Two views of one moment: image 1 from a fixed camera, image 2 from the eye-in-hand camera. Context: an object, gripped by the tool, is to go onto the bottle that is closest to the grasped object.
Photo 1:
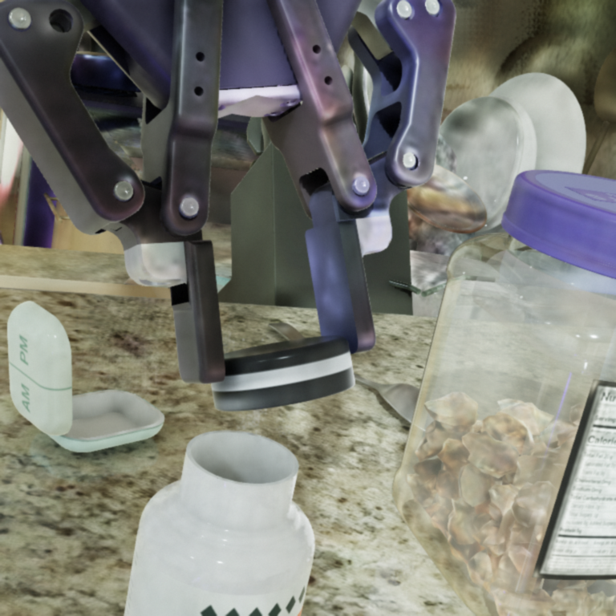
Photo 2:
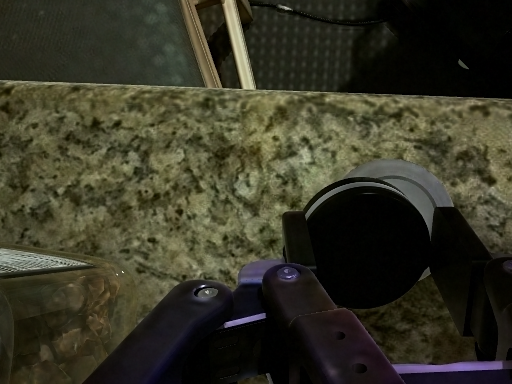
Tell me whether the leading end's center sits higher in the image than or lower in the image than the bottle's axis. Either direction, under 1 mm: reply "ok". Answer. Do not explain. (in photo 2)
Lower
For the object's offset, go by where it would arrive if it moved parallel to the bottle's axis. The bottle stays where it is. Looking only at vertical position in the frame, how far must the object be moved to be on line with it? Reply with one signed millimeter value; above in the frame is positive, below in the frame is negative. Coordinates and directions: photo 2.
+5.3 mm
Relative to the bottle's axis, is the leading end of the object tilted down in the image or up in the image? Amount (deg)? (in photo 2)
Up, 23°
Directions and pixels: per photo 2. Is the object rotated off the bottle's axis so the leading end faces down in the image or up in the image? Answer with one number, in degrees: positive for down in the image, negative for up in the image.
-23
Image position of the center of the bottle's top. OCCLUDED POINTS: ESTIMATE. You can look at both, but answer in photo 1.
x=242, y=456
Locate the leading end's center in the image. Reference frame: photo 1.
x=285, y=396
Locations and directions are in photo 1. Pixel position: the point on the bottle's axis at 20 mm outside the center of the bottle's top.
x=255, y=391
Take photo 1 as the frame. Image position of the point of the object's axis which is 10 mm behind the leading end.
x=279, y=361
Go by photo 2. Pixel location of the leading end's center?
x=356, y=235
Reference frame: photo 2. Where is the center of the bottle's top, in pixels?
x=392, y=220
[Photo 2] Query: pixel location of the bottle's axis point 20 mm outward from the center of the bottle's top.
x=396, y=218
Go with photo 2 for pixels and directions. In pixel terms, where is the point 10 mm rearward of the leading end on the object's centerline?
x=363, y=248
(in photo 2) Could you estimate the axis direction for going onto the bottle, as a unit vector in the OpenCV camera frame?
[0.18, 0.08, 0.98]
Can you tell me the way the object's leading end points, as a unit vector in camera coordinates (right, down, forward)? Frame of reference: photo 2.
[-0.03, -0.32, 0.95]
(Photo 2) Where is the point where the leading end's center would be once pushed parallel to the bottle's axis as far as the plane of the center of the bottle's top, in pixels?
x=357, y=235
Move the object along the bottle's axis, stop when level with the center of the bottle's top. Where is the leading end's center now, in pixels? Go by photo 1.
x=275, y=446
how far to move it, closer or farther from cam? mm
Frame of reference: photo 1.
closer, 10.4 mm
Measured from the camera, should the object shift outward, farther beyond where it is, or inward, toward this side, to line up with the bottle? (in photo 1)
Inward
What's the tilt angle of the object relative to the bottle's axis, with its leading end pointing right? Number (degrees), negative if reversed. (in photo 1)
+21
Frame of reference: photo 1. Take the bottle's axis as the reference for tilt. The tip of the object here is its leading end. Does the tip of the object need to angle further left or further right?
Further left
